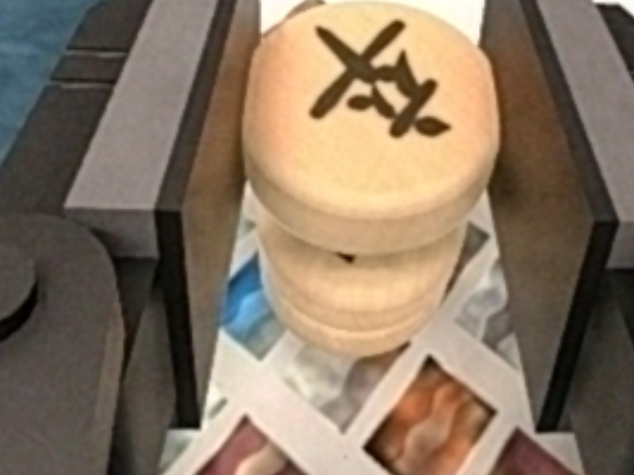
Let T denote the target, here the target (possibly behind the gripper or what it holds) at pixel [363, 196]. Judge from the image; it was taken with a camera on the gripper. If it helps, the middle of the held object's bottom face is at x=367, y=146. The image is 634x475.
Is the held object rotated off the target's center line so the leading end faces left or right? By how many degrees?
right, 1°

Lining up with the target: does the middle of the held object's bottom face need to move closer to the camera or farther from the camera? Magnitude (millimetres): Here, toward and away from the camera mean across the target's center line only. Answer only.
farther, 3 mm

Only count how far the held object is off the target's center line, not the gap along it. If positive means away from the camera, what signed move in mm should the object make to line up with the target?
+3 mm

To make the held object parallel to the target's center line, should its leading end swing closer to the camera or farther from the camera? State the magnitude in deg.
farther, 3°

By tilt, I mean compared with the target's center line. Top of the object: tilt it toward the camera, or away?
Toward
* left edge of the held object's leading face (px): x=244, y=132
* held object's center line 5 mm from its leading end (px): x=370, y=117
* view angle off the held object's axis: 35°
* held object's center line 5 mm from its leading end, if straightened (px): x=370, y=119
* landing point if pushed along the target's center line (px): x=358, y=217
